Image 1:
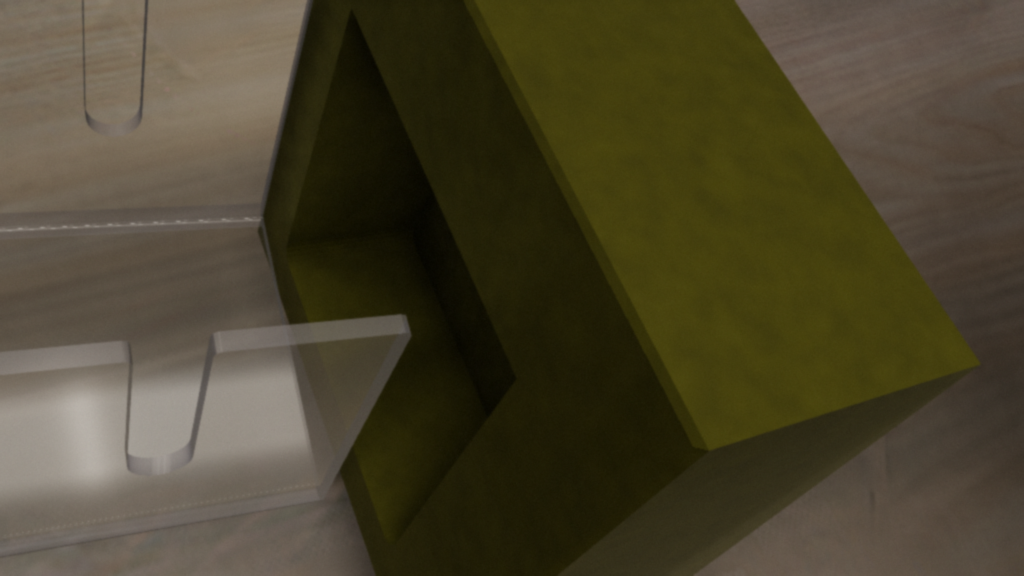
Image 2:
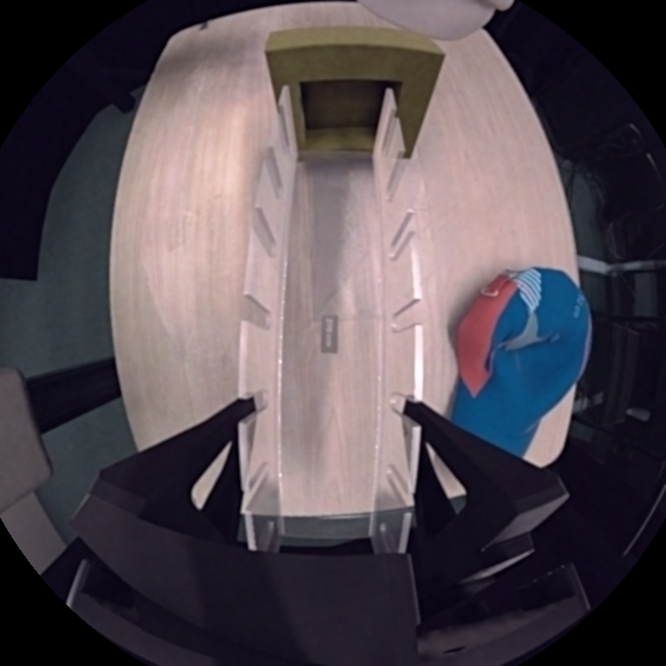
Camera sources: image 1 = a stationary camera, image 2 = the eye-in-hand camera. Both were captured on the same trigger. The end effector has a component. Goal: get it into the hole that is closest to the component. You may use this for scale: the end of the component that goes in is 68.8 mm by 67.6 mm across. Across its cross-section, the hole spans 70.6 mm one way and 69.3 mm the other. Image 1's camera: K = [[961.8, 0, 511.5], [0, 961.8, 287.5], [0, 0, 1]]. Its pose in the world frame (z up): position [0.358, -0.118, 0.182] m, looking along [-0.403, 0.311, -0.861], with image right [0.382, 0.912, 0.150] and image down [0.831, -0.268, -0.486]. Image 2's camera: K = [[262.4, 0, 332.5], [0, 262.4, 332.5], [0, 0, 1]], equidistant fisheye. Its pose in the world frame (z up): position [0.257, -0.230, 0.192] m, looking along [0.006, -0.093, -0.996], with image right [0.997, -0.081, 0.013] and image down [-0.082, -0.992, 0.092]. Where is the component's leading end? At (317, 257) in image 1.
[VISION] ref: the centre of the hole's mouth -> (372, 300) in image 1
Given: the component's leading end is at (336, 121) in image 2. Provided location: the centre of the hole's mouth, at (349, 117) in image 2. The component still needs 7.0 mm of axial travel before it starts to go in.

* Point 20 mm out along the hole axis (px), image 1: (259, 321)
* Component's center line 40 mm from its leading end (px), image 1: (67, 273)
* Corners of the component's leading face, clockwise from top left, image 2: (283, 85), (391, 88), (376, 155), (294, 153)
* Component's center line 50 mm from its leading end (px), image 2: (335, 168)
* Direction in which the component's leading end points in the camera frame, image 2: [0.02, -0.99, 0.11]
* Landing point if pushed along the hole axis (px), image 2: (335, 116)
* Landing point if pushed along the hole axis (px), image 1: (354, 251)

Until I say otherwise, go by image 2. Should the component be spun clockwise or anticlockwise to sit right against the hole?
anticlockwise

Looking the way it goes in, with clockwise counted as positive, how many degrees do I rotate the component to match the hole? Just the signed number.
-2

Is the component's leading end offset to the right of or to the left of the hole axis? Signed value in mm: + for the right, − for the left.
-9.9

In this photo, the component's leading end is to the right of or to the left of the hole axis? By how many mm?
Left, 9.9 mm

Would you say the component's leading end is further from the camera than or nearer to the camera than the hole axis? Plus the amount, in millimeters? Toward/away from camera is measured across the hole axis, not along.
Nearer, 2.2 mm

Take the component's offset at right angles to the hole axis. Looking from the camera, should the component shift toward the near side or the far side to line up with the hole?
Far side

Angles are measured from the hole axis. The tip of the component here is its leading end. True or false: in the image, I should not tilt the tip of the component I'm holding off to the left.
False

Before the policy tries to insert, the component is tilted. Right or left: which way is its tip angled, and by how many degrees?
Right, 6 degrees

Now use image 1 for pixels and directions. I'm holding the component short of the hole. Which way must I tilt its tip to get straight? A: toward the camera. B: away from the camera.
B
